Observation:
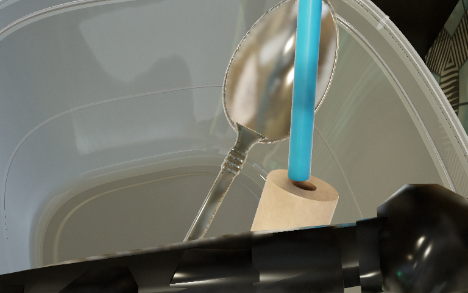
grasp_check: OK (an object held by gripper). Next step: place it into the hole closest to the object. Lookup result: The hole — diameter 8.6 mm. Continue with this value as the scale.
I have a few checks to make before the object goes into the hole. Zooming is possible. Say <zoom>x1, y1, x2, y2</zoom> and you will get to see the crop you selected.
<zoom>220, 70, 360, 210</zoom>
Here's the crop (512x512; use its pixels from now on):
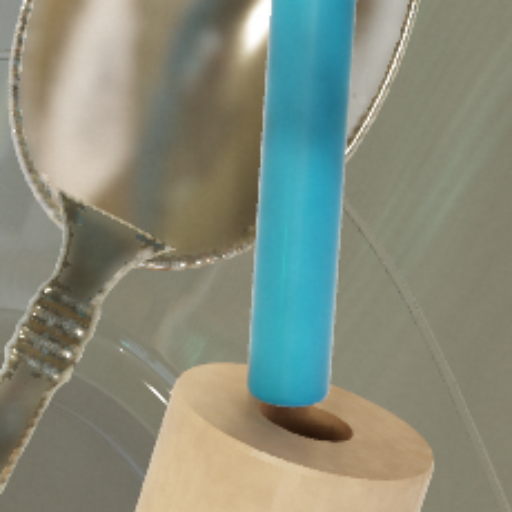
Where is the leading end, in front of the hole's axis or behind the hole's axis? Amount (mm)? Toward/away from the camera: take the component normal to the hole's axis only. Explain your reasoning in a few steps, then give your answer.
Leading end at [287, 399], hole at [305, 419]
Gap along the axis ≈ 0.9 mm
Pushed straight in, it lands at [284, 407]
Its miss has a component of 4.9 px away from the viewer
Scale that way ≈ 3.74 px/mm
Offset = 4.9 / 3.74 = 1.3 mm
Final answer: 1.3 mm behind
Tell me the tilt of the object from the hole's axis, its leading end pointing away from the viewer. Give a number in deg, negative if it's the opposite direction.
-1
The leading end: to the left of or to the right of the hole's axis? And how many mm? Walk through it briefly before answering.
Leading end at [287, 399], hole at [305, 419]
Gap along the axis ≈ 0.9 mm
Pushed straight in, it lands at [284, 407]
Its miss has a component of 23.9 px to the left
Scale that way ≈ 11.57 px/mm
Offset = 23.9 / 11.57 = 2.1 mm
Final answer: 2.1 mm left
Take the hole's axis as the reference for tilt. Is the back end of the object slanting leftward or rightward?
It slants leftward.
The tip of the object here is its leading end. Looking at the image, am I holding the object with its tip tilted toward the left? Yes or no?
No
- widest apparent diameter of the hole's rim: 99 px
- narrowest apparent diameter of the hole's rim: 32 px
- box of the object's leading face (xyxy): [245, 386, 328, 411]
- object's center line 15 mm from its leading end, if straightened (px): [338, 240]
